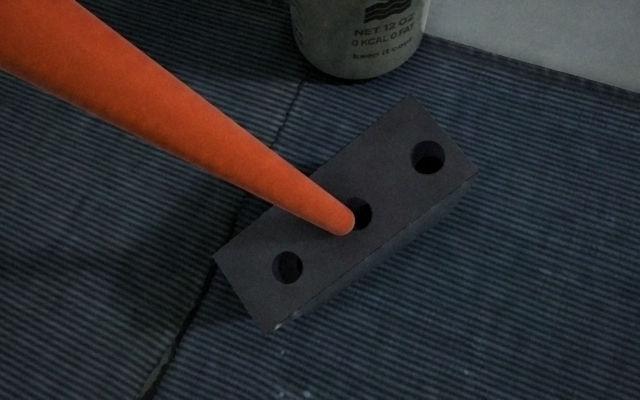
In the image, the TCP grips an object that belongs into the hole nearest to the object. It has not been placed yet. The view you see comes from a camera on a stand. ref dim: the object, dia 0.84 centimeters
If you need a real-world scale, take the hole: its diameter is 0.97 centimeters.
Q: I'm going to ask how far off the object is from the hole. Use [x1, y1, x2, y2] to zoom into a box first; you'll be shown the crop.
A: [280, 160, 390, 270]
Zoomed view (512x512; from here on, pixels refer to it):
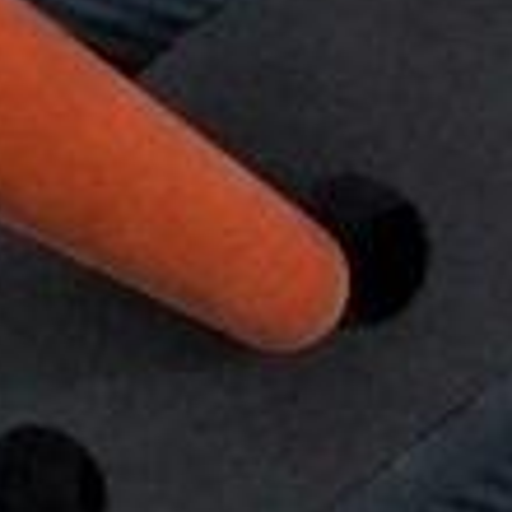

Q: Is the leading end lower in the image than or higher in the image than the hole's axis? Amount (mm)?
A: 2.2 mm lower

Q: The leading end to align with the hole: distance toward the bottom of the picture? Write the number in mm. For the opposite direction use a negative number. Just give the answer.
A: -2.2

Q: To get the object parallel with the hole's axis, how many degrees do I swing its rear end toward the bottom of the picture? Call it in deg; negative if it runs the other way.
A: 7

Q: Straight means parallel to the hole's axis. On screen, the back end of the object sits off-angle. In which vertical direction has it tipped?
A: Up

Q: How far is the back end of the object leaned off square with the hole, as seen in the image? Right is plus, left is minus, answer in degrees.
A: -3°

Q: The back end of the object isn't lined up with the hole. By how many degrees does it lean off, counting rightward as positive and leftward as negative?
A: -3°

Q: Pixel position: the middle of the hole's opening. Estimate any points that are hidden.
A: (349, 251)

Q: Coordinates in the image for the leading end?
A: (286, 286)

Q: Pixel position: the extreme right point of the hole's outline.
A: (427, 250)

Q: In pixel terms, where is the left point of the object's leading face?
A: (221, 287)

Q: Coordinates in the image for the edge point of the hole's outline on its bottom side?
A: (350, 330)

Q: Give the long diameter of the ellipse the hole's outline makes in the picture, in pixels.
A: 156

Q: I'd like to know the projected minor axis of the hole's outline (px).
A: 152

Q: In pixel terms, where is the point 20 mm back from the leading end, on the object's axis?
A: (184, 222)

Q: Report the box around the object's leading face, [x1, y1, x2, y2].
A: [221, 219, 352, 353]

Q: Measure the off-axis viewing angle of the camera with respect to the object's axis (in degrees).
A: 18

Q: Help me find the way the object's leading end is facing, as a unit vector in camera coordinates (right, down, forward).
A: [0.31, 0.21, 0.93]

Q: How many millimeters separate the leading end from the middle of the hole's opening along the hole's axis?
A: Can't tell exactly when looking along the axis: about 0 to 9 mm. A side view would help.

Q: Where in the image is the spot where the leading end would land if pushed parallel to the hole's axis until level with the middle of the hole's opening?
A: (296, 287)

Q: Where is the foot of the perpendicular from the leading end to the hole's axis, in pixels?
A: (341, 249)
